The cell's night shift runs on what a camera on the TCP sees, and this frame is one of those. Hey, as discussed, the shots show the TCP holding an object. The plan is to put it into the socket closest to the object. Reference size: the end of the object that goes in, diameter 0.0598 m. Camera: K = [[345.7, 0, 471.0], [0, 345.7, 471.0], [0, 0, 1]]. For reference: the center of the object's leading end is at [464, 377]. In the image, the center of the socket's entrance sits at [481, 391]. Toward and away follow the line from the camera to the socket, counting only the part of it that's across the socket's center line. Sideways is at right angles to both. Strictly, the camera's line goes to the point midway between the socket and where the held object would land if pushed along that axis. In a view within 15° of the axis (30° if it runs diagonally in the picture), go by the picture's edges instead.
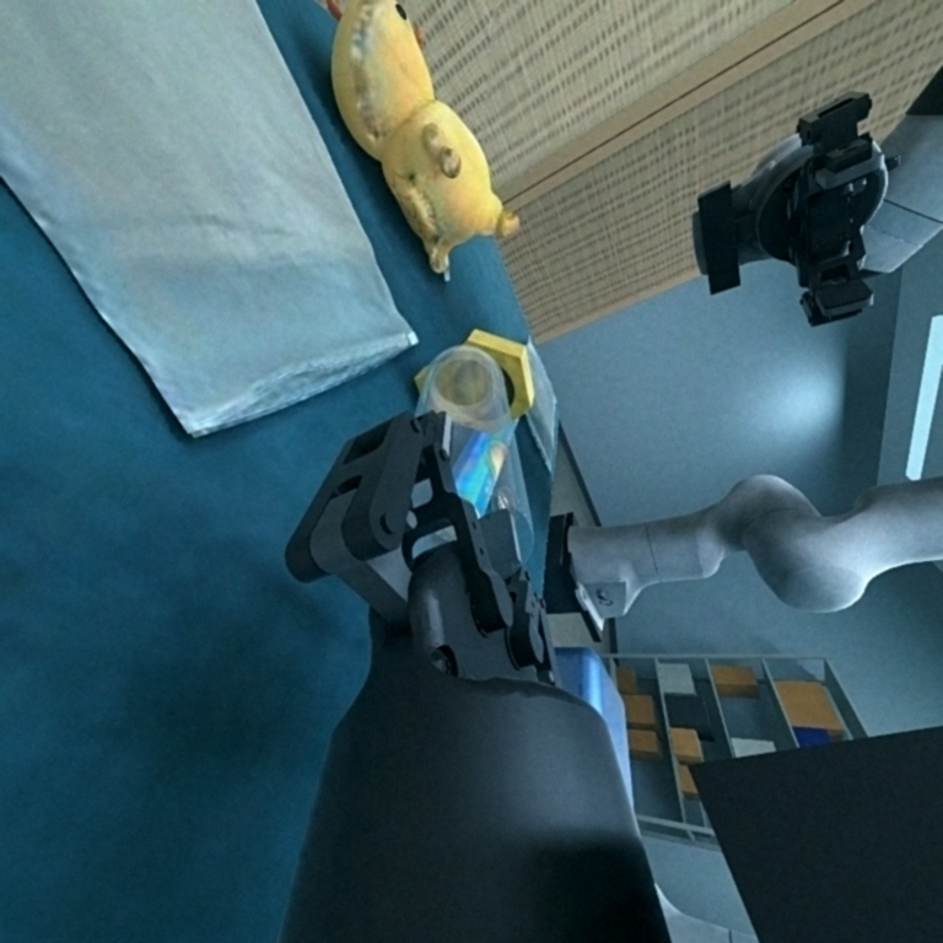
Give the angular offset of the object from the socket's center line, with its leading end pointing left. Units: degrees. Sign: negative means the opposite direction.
12.0
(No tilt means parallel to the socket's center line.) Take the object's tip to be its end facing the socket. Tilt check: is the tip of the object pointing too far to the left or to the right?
left
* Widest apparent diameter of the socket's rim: 66 px
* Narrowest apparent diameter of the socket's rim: 60 px
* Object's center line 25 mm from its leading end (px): [463, 389]
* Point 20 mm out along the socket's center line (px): [476, 401]
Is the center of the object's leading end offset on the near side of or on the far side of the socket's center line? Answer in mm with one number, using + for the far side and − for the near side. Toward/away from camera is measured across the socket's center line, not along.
-6.8
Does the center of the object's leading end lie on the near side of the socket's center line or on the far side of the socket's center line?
Near side
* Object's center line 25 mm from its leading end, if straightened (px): [456, 389]
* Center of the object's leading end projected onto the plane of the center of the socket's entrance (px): [466, 374]
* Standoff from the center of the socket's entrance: 6.8 mm
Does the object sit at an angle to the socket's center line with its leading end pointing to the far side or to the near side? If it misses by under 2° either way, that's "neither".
Far side
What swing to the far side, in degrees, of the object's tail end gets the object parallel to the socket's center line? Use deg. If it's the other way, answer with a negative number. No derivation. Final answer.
7.1
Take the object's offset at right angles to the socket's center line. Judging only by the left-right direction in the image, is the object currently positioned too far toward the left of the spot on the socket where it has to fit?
Yes
